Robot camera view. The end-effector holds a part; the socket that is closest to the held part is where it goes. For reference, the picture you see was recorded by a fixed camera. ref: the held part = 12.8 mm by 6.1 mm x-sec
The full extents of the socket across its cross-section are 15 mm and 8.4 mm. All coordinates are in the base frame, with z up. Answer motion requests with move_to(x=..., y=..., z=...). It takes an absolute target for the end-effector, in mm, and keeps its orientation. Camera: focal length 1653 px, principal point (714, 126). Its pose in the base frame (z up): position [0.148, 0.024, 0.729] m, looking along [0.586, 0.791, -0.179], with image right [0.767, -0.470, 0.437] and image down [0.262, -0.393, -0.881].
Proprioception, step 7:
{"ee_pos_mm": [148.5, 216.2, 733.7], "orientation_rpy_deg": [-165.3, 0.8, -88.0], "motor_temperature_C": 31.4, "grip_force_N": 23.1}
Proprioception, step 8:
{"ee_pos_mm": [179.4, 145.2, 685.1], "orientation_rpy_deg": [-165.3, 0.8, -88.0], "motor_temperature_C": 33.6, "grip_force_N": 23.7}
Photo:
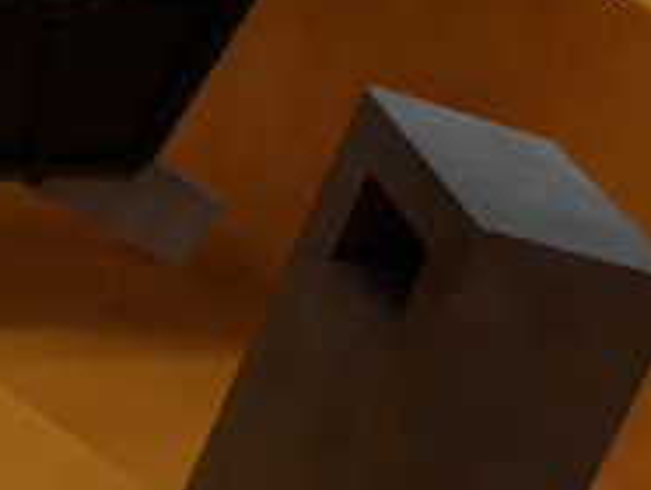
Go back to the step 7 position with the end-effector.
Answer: move_to(x=148.5, y=216.2, z=733.7)
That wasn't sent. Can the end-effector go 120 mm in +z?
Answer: move_to(x=179.4, y=145.2, z=805.1)
